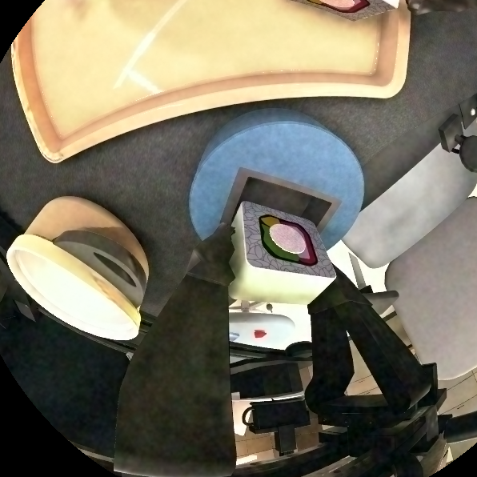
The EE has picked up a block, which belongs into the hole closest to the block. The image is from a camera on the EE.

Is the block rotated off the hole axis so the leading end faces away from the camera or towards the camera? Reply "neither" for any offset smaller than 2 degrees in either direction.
neither
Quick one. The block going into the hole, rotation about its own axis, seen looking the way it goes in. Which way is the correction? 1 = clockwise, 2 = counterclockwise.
2
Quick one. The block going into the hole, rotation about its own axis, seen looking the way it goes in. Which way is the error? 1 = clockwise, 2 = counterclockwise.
1
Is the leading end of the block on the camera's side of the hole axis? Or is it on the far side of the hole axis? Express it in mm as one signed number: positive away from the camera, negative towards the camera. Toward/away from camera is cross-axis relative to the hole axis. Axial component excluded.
+4.7
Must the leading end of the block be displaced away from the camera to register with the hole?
no
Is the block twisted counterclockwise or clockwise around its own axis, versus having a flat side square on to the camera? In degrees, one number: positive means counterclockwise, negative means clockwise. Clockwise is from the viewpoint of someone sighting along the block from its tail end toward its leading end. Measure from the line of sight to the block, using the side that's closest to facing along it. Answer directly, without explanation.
-34
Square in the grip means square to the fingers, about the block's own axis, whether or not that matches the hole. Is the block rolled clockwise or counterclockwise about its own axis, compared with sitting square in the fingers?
counterclockwise
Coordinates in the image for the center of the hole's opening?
(282, 213)
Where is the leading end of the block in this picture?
(270, 227)
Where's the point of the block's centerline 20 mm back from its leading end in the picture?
(276, 259)
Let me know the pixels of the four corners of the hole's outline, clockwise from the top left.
(248, 175), (333, 202), (306, 241), (229, 224)
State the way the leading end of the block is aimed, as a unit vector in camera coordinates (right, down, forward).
[-0.15, -0.59, 0.79]
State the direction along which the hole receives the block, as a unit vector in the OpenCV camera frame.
[-0.15, -0.59, 0.79]
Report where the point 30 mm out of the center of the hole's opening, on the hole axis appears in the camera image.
(296, 262)
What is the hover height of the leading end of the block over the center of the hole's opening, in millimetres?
2.3
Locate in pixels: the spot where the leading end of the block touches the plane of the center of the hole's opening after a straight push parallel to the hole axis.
(269, 224)
